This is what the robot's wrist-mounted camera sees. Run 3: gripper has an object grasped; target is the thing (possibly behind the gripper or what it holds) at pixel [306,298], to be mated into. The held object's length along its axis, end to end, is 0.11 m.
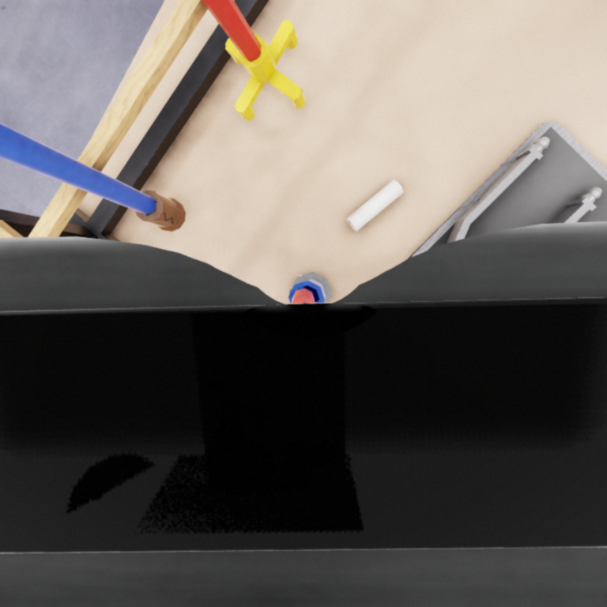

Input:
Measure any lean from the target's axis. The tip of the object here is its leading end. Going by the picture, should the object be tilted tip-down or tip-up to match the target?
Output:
tip-down
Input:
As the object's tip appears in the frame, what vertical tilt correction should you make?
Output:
Tip tilted down
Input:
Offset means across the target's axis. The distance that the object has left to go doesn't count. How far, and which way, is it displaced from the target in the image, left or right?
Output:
2.6 mm left
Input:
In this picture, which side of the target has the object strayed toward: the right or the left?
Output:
It has strayed toward the left.
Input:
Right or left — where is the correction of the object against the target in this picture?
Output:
Right
